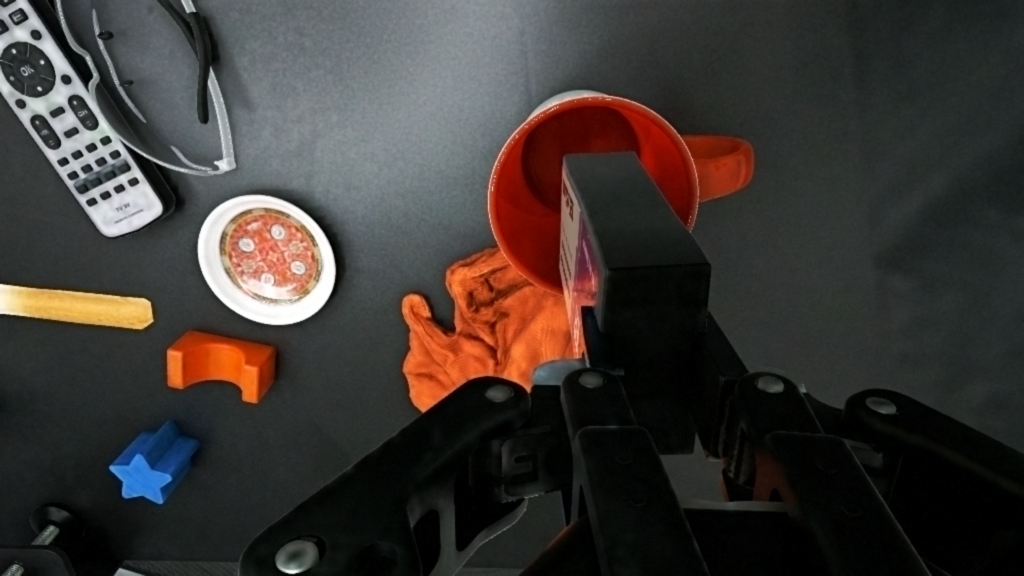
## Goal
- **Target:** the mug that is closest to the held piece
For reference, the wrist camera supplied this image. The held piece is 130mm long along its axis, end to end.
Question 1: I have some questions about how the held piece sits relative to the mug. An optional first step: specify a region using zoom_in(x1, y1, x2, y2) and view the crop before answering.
zoom_in(380, 10, 780, 410)
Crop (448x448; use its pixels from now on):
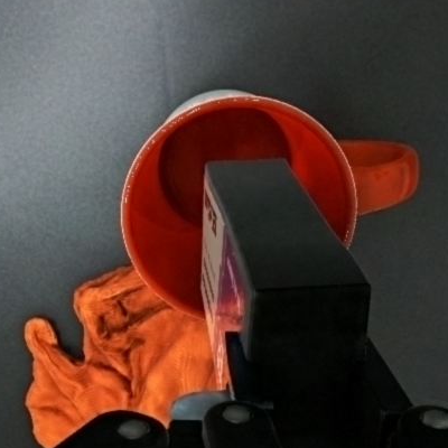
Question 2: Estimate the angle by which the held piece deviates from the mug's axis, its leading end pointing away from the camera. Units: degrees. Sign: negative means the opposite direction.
-1
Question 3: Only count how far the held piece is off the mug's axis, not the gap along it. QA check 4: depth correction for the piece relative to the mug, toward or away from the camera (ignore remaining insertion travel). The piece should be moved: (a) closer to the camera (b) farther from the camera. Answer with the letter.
a
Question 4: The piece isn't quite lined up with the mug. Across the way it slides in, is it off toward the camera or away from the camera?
away
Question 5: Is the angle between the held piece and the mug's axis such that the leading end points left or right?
Left
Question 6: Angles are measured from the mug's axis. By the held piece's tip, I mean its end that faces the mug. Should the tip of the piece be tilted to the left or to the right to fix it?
The tip should be tilted to the right.
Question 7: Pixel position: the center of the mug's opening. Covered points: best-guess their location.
(237, 218)
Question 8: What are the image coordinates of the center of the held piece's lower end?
(240, 227)
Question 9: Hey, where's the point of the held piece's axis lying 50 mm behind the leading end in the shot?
(257, 273)
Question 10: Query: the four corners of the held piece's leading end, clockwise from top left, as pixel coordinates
(205, 157), (285, 158), (272, 293), (199, 292)
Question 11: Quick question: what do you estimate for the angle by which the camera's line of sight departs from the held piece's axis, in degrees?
18 degrees
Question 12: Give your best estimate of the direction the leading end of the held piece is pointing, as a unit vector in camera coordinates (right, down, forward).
[0.01, -0.40, 0.92]
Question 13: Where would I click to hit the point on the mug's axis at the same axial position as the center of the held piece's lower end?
(237, 218)
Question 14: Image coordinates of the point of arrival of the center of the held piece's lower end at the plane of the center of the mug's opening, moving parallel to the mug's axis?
(240, 227)
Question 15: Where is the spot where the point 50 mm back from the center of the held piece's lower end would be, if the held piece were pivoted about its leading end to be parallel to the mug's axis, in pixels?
(252, 271)
